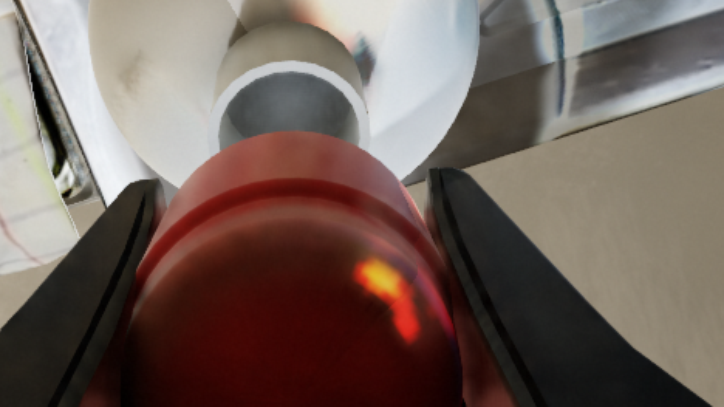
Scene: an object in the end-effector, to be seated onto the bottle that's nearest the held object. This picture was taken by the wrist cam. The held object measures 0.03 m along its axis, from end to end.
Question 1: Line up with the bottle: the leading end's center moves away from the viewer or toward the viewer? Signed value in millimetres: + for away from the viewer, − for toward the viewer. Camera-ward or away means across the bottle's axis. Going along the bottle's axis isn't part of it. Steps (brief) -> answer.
Leading end at x=292, y=263, bottle at x=289, y=137
Gap along the axis ≈ 32.7 mm
Pushed straight on, it lands at x=289, y=125
Its miss has a component of 11.8 px toward the viewer
Scale that way ≈ 6.67 px/mm
Offset = 11.8 / 6.67 = 1.8 mm
=> 1.8

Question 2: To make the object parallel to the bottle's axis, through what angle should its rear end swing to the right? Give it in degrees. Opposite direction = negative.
0

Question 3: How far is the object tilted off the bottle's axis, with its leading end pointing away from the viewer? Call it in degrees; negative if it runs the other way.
15
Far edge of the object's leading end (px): x=295, y=397
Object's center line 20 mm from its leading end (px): x=292, y=343
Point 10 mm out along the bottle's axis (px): x=290, y=172
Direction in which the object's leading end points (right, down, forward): [-0.04, -0.01, 1.00]
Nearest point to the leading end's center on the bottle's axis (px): x=292, y=278
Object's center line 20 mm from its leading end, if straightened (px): x=296, y=402
